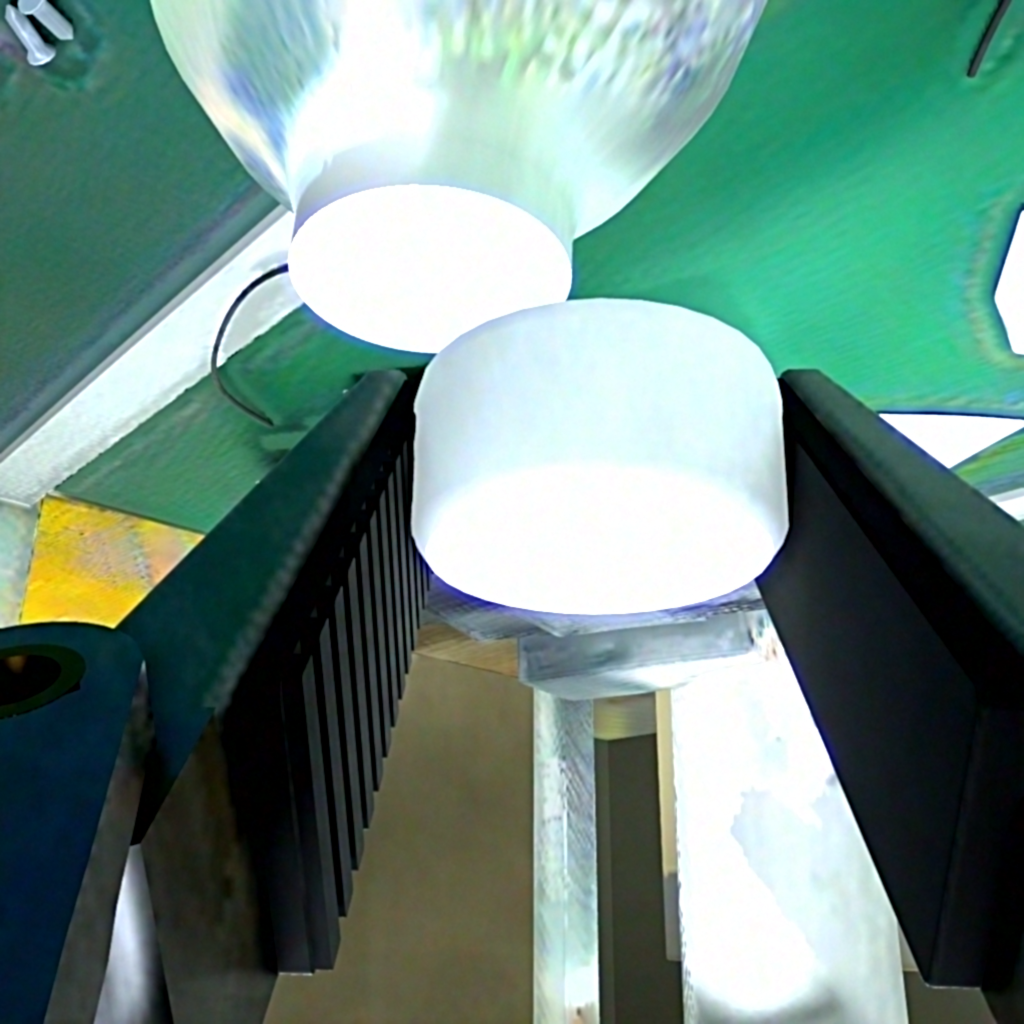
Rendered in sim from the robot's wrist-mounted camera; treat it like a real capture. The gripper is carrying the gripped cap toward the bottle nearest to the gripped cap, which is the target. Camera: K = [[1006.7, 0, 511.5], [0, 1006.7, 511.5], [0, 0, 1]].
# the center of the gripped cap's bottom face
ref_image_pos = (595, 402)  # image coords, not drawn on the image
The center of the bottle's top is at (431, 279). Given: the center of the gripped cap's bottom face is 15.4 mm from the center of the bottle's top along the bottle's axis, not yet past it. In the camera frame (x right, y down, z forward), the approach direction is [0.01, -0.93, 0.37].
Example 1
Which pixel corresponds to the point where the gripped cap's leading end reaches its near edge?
(612, 295)
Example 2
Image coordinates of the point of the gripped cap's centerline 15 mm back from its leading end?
(597, 540)
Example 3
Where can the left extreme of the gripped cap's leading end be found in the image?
(416, 398)
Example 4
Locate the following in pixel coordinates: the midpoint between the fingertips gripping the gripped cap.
(590, 466)
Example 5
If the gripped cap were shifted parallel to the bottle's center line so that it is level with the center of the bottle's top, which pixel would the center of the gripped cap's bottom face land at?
(591, 273)
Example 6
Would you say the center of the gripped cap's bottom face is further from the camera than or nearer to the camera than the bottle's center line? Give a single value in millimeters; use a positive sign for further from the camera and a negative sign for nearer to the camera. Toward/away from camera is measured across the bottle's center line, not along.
-1
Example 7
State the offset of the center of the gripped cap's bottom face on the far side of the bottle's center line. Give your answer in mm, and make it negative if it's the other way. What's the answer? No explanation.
-1
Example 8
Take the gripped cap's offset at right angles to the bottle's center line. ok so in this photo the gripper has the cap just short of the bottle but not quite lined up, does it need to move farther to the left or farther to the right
farther to the left
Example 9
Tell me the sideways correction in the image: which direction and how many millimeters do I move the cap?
Left, 17 mm
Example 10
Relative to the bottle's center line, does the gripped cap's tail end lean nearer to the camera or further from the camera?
nearer
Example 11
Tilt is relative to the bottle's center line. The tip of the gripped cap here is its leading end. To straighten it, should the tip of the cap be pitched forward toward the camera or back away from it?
The tip should be pitched forward toward the camera.
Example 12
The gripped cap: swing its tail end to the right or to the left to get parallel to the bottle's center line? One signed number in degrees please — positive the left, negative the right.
-1
